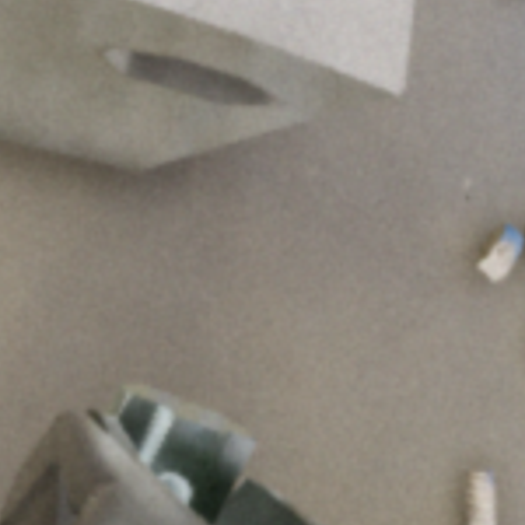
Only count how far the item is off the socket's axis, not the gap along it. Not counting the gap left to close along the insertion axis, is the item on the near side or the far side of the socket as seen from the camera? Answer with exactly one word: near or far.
far
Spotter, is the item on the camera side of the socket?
No
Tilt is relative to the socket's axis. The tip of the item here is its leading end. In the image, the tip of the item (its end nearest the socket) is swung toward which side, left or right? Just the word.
right
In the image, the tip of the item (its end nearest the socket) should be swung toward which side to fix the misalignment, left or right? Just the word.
left
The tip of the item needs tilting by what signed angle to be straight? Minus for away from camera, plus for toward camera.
-5°
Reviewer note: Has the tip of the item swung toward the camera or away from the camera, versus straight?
The tip has swung 5° toward the camera.
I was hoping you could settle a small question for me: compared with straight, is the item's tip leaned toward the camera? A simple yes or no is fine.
Yes
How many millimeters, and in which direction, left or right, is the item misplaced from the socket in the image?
6.7 mm, right
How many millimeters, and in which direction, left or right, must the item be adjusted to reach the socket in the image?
6.7 mm, left
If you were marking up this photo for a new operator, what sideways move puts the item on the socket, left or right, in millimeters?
Left, 6.7 mm
